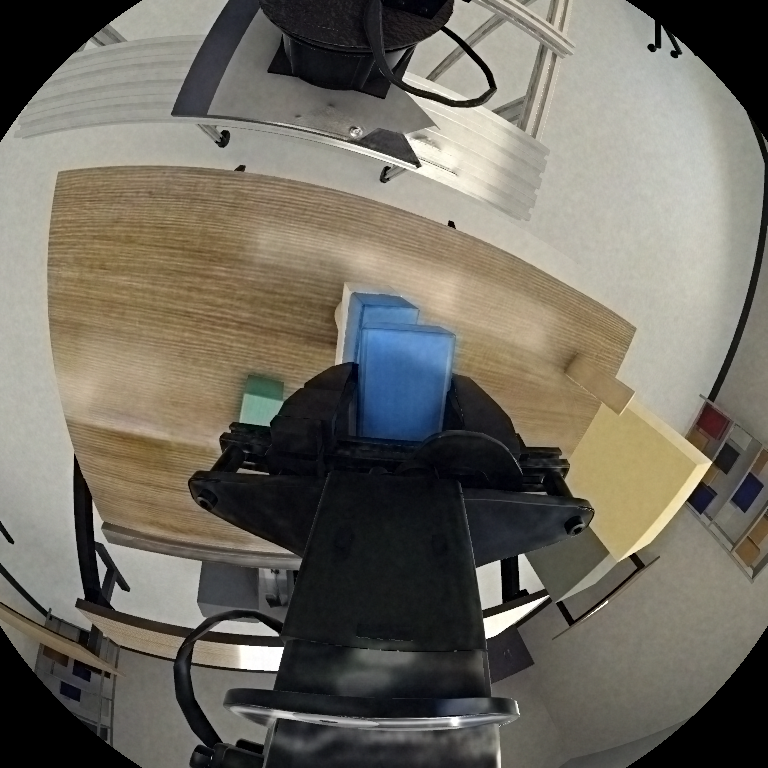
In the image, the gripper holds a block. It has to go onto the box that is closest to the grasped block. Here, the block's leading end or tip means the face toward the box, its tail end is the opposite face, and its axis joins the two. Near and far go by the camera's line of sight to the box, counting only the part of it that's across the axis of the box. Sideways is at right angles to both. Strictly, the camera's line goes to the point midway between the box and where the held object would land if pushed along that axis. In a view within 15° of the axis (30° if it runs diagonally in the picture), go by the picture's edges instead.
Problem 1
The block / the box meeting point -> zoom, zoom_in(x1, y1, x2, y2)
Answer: zoom_in(250, 230, 520, 500)
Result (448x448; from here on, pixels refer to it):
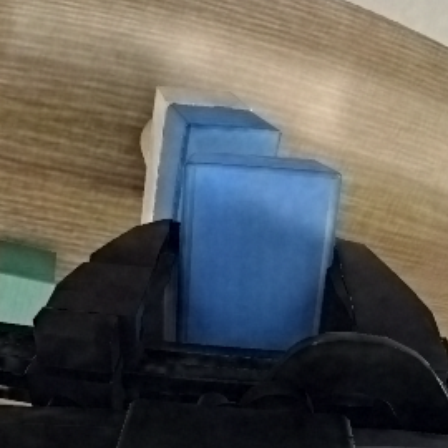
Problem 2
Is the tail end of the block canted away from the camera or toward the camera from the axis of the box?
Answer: Toward
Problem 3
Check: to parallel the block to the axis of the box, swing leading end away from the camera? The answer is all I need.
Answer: No
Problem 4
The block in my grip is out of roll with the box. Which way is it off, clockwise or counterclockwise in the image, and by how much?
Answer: Counterclockwise, by 5°.
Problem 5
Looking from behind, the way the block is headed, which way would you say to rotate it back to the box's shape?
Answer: Clockwise.
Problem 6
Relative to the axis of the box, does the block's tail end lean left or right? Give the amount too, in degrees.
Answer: Left, 8°
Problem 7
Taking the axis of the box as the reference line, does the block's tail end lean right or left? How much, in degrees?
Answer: Left, 8°
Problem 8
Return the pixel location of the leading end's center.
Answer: (246, 274)
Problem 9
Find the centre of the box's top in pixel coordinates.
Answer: (218, 222)
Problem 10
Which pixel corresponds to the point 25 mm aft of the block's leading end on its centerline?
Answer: (246, 312)
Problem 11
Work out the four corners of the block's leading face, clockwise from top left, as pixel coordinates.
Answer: (193, 150), (317, 159), (291, 382), (182, 374)
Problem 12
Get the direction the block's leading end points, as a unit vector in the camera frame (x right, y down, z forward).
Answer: [0.04, -0.28, 0.96]
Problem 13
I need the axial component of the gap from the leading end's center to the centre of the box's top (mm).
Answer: 31.2 mm
